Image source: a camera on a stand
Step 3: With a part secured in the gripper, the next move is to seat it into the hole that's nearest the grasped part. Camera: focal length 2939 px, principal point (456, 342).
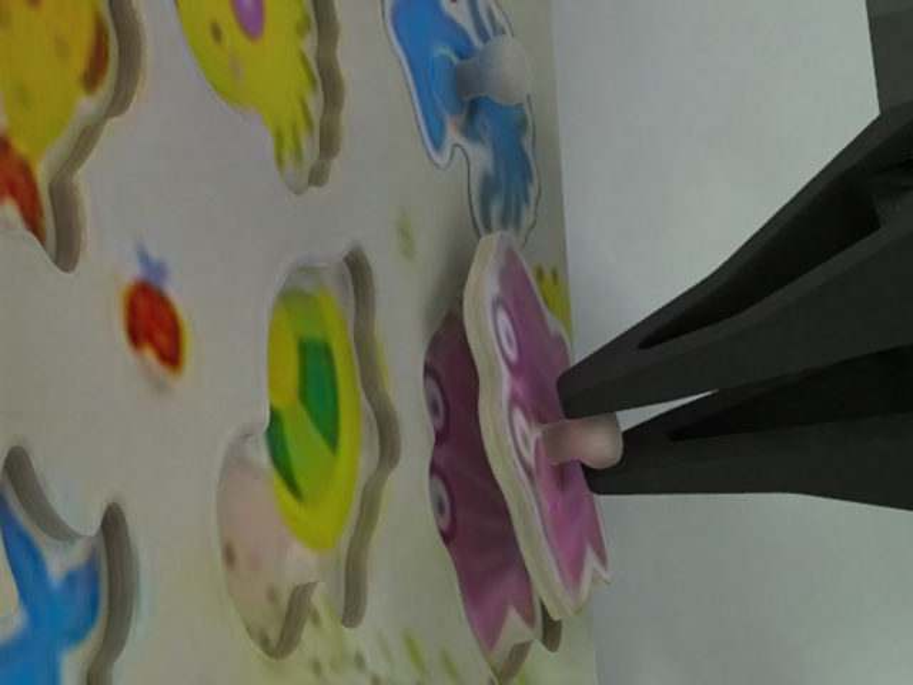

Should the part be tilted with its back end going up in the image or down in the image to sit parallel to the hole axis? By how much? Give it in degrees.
down, 3 degrees

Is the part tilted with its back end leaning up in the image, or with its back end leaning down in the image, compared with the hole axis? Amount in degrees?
up, 3 degrees

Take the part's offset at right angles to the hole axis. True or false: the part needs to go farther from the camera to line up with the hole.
False

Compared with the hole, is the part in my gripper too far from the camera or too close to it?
It's too far from the camera.

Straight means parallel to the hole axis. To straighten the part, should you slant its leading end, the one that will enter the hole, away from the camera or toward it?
away

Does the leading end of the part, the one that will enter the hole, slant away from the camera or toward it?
toward

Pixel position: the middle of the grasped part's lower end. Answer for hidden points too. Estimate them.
(526, 430)

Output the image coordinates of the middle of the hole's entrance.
(491, 487)

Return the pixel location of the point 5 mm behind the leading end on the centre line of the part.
(555, 422)

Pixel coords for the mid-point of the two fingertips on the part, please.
(570, 437)

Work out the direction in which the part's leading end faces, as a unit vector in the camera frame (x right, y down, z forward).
[-0.93, 0.25, 0.27]

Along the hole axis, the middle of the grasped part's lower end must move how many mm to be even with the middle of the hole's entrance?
7.4 mm

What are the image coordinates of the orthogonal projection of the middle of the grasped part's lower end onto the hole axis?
(532, 478)

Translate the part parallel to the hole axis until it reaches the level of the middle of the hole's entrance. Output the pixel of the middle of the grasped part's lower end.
(485, 438)

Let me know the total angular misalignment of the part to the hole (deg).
5 degrees
